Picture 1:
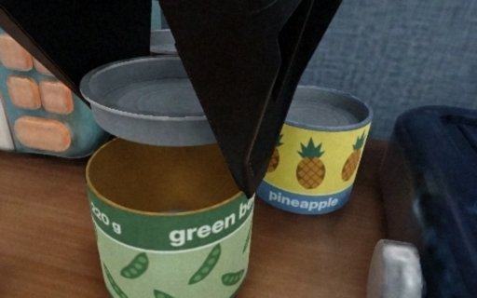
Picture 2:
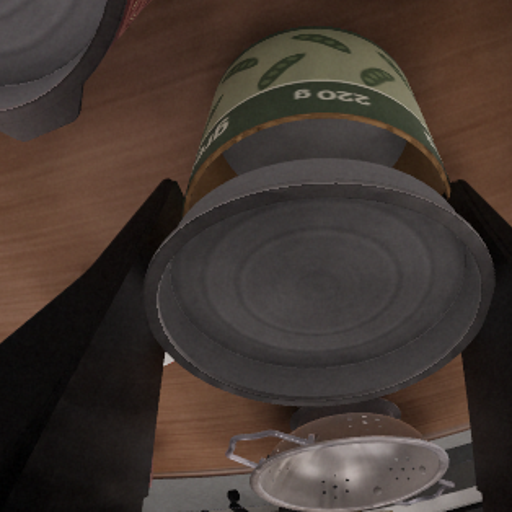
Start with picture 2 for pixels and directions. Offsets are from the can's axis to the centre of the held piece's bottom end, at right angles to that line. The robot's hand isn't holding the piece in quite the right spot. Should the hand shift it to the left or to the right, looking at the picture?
It should shift it to the right.
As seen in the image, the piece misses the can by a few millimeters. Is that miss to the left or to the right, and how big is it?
To the left, 0.9 mm
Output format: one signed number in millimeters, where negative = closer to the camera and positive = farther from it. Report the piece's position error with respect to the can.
-5.1
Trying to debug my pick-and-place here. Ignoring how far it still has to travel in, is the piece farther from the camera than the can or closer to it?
Closer
